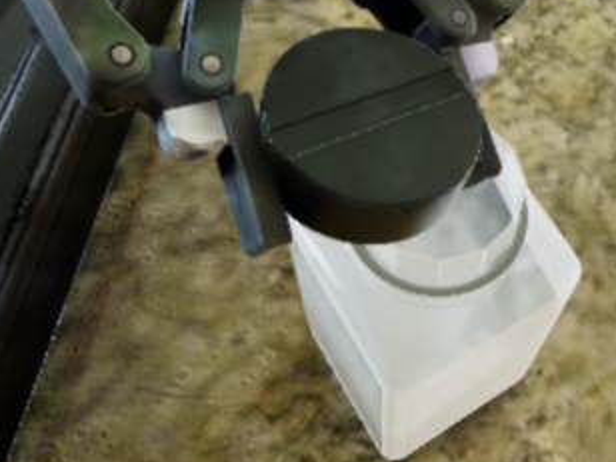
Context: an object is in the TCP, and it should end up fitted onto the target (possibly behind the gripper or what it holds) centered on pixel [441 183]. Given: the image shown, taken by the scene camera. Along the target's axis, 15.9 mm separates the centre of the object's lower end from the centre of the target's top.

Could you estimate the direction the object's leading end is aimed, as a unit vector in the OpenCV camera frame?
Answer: [-0.32, 0.58, 0.75]

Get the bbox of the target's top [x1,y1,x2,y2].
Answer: [353, 110, 525, 263]

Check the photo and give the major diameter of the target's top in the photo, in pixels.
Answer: 172 px

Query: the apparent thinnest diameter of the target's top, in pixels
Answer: 151 px

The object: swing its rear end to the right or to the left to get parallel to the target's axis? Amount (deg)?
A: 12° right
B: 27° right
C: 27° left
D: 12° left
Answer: D

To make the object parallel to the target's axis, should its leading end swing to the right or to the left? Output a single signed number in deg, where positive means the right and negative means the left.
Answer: +12

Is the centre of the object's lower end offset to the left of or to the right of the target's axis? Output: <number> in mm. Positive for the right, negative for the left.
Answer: -21.9

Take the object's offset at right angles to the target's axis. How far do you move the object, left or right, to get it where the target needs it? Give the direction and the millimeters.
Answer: 21.9 mm right

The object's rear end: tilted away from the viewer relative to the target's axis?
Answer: yes

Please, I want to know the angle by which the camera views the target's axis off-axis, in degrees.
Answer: 27°

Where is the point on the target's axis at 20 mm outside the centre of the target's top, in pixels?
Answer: [445, 148]

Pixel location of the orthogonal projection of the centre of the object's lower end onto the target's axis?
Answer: [444, 155]

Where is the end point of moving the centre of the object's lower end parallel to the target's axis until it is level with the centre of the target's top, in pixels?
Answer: [362, 180]

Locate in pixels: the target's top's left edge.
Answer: [353, 179]

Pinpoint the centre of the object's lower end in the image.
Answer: [361, 153]

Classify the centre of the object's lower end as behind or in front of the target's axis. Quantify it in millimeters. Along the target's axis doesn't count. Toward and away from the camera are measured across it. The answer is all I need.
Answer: in front, 0.3 mm
